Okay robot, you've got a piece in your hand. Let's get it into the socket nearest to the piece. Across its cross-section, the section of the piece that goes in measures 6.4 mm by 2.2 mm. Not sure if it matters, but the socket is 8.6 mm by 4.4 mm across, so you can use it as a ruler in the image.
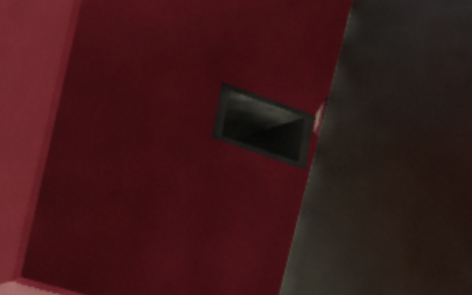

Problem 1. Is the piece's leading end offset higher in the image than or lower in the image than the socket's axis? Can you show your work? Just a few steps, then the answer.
Leading end at [325, 132], socket at [264, 126]
Gap along the axis ≈ 8.7 mm
Pushed straight in, it lands at [269, 148]
Its miss has a component of 23.0 px down in the image
Scale that way ≈ 10.92 px/mm
Offset = 23.0 / 10.92 = 2.1 mm
Answer: lower
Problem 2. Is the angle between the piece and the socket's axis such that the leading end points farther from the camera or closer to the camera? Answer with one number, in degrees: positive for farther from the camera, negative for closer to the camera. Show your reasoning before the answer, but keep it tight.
Leading end at [325, 132]
10 mm back along its center line: [420, 106]
If it were straight, that would be at [394, 112]
The difference has a component of 32.1 px farther from the camera
At about 8.95 px/mm, that's 32.1 / 8.95 = 3.6 mm
Its back end leans asin(3.6 / 10) = 21° that way, so its leading end points closer to the camera
Answer: -21
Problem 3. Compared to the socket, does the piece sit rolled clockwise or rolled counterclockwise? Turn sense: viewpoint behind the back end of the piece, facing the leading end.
clockwise
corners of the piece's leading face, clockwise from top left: [309, 106], [343, 139], [340, 158], [306, 125]
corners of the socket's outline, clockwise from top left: [229, 90], [305, 117], [298, 161], [221, 135]
